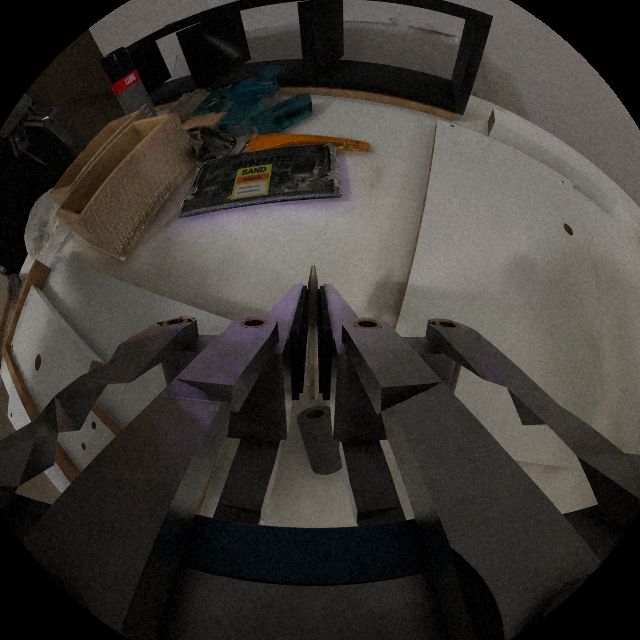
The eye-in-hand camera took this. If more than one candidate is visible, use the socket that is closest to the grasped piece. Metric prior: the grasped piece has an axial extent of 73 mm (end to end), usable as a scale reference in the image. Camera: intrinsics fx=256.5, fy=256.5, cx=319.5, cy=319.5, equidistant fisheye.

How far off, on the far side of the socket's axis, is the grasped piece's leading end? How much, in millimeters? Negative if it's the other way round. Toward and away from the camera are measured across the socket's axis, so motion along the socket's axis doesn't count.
-0.9

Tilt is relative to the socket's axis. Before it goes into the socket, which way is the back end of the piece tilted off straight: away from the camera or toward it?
The back end is tilted 2° toward the camera.

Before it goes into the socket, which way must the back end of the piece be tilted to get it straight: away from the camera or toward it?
The back end must be tilted 2° away from the camera.

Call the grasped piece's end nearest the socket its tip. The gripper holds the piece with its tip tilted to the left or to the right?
The tip is tilted to the left.

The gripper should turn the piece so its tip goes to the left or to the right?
So the tip goes to the right.
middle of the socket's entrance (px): [314, 414]
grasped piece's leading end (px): [312, 398]
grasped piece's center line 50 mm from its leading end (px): [312, 309]
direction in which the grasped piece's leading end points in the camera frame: [-0.01, 0.99, 0.11]
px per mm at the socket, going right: 1.7
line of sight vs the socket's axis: 64°
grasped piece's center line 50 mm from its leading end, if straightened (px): [291, 311]
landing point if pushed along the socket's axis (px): [316, 414]
